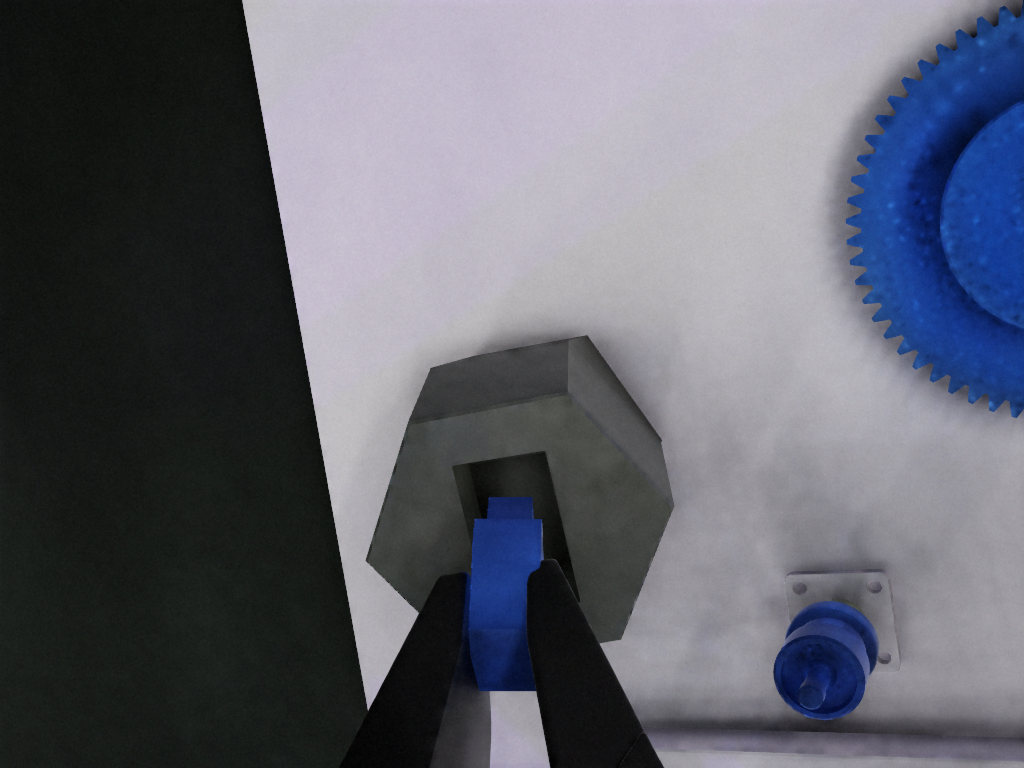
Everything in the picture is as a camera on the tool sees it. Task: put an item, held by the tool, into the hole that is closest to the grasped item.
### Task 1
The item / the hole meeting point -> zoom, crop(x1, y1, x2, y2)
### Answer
crop(300, 320, 720, 740)
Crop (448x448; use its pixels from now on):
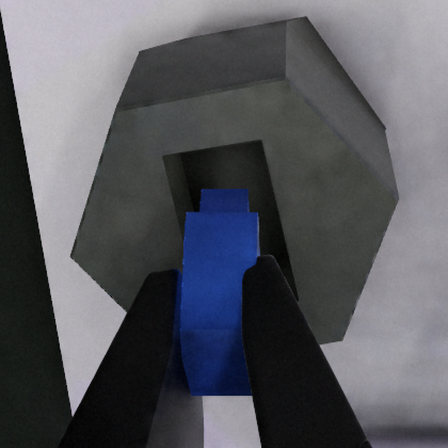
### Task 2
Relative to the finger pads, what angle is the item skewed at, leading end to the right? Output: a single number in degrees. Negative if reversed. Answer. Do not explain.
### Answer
0
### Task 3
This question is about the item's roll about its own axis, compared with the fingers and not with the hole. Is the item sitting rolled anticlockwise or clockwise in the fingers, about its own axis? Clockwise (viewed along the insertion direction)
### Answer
Clockwise
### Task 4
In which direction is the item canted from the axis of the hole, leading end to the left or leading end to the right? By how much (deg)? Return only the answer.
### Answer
1° left
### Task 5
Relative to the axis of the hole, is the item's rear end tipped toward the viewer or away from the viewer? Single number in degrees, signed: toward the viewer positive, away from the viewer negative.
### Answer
-6
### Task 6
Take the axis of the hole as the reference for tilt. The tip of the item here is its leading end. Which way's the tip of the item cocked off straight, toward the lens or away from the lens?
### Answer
Toward
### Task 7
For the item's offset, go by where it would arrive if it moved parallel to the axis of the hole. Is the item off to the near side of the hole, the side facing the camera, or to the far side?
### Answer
near
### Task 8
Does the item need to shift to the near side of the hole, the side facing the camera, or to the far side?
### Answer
far
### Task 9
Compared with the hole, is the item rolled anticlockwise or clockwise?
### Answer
Clockwise
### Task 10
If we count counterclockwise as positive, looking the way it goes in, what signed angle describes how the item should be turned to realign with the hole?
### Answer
10°
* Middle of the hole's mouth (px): (231, 229)
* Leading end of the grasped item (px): (227, 246)
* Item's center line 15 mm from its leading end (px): (223, 308)
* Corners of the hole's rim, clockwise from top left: (161, 155), (262, 136), (299, 301), (202, 317)
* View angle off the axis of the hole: 25°
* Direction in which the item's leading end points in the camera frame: [0.04, -0.40, 0.92]
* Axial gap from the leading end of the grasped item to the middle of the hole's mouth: 9 mm
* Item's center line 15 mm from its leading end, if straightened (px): (221, 298)
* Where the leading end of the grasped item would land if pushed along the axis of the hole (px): (230, 220)
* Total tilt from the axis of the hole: 6°
